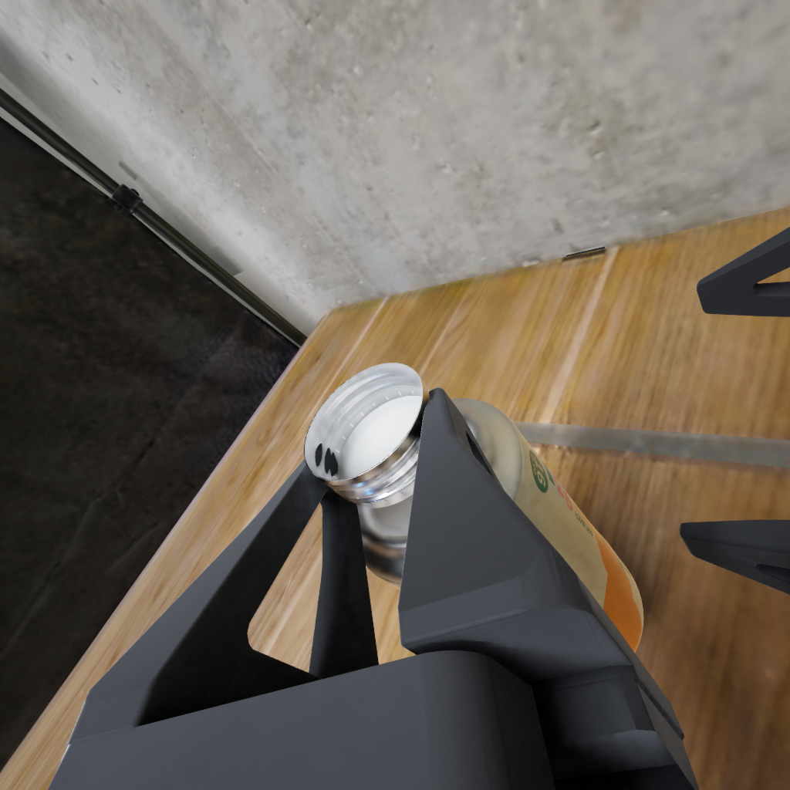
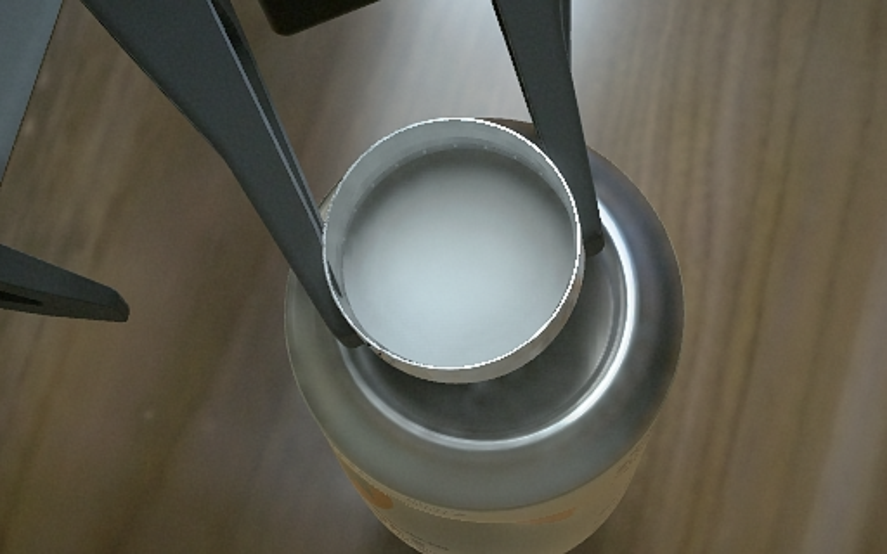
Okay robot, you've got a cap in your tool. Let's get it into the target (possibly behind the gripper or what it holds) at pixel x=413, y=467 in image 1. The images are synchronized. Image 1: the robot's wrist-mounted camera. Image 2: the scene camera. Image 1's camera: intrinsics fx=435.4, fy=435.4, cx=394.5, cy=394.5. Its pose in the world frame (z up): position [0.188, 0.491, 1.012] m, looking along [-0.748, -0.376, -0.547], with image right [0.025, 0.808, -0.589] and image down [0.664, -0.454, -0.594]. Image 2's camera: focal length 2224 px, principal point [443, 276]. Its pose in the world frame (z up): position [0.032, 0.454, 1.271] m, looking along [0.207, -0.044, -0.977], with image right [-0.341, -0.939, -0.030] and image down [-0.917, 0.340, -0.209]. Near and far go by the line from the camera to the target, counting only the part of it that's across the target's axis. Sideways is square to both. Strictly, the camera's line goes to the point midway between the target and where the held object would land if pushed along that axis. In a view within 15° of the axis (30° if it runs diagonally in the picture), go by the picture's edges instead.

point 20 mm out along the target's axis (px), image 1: [374, 433]
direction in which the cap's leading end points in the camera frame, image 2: [0.11, 0.21, 0.97]
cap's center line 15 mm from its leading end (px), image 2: [452, 245]
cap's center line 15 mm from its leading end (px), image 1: [364, 421]
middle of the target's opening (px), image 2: [483, 300]
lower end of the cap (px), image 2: [462, 266]

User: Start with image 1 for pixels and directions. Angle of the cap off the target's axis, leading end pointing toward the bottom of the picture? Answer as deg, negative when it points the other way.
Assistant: +3
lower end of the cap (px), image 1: [393, 450]
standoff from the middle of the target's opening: 13.6 mm
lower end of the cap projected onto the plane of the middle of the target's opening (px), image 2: [464, 284]
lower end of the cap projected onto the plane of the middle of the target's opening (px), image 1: [419, 473]

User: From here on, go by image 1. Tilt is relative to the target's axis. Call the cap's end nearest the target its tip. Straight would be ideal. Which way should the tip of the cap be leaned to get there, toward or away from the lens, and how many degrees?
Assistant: Toward the lens, 4°

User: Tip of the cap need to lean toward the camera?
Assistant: Yes

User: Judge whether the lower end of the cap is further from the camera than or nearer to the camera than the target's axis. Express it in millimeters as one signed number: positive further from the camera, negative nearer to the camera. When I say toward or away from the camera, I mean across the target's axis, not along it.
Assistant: -4.0
